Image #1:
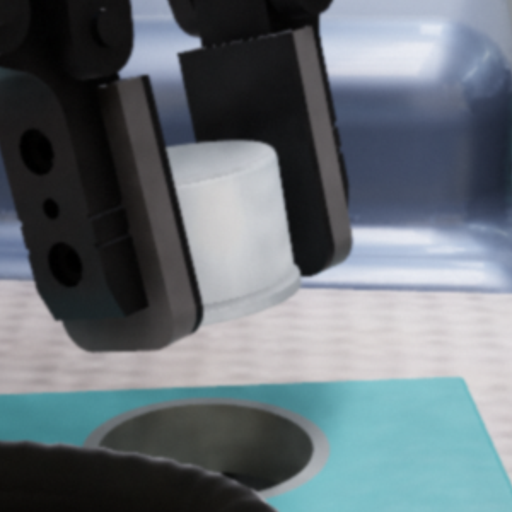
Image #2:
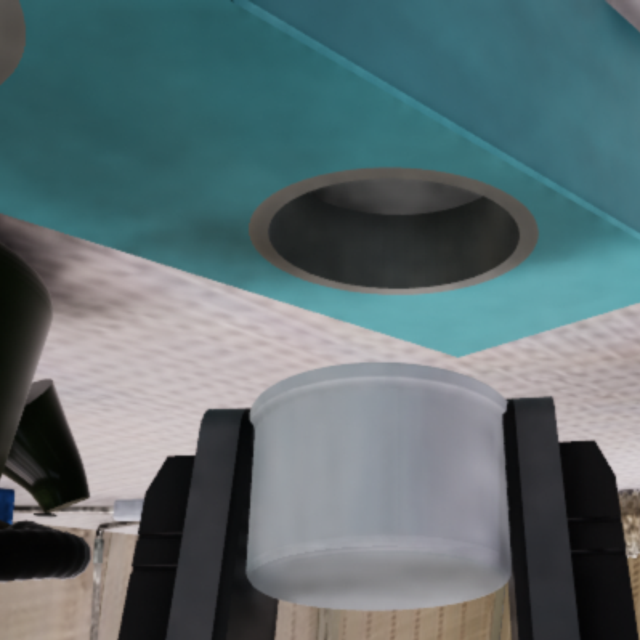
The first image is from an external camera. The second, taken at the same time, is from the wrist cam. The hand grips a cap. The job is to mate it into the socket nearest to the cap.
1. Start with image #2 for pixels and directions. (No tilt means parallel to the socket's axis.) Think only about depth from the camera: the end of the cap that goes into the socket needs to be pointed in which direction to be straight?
Toward the camera
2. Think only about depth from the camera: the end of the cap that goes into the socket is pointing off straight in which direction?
Away from the camera
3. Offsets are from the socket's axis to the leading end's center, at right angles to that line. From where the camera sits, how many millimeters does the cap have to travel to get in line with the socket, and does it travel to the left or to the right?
1.6 mm, to the right
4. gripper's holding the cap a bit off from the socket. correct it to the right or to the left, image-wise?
to the right
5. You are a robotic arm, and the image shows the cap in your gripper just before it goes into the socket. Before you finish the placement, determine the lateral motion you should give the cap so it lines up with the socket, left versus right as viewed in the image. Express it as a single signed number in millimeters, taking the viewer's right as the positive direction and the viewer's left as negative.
+1.6 mm
